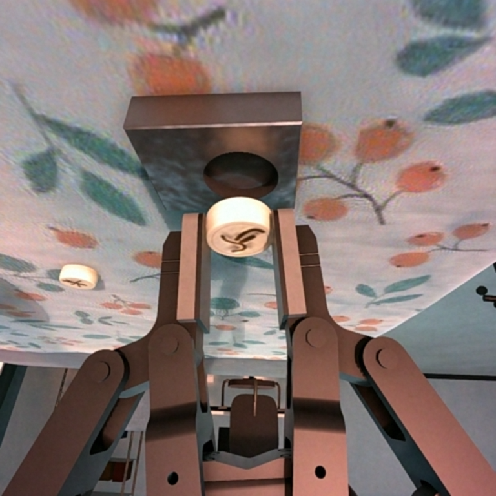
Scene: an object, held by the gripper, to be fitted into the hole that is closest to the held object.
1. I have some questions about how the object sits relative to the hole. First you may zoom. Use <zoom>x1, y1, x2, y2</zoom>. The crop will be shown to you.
<zoom>140, 110, 300, 270</zoom>
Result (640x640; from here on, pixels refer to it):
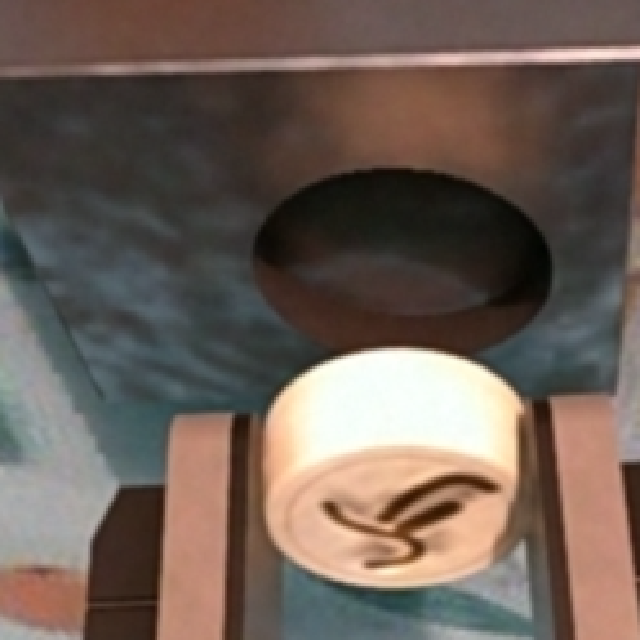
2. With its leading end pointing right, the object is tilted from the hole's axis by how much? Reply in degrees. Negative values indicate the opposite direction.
-4
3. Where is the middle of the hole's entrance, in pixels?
(402, 275)
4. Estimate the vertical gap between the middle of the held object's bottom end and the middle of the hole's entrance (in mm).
12.4 mm
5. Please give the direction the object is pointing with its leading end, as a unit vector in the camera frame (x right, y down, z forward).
[-0.04, -0.85, 0.53]
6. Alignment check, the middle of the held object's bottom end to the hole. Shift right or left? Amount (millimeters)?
left, 0.3 mm
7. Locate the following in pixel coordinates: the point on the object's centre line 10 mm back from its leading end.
(399, 521)
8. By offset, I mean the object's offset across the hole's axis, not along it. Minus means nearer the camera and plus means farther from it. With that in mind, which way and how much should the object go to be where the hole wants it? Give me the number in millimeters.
-7.3 mm
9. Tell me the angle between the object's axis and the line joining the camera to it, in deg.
53 deg
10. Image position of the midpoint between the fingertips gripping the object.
(400, 521)
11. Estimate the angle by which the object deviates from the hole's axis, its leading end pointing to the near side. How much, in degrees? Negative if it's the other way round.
-5
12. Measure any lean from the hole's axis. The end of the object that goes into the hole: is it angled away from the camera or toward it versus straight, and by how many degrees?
Away from the camera, 5°
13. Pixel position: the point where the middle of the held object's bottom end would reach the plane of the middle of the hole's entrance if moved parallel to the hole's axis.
(403, 323)
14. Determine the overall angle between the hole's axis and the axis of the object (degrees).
6 deg
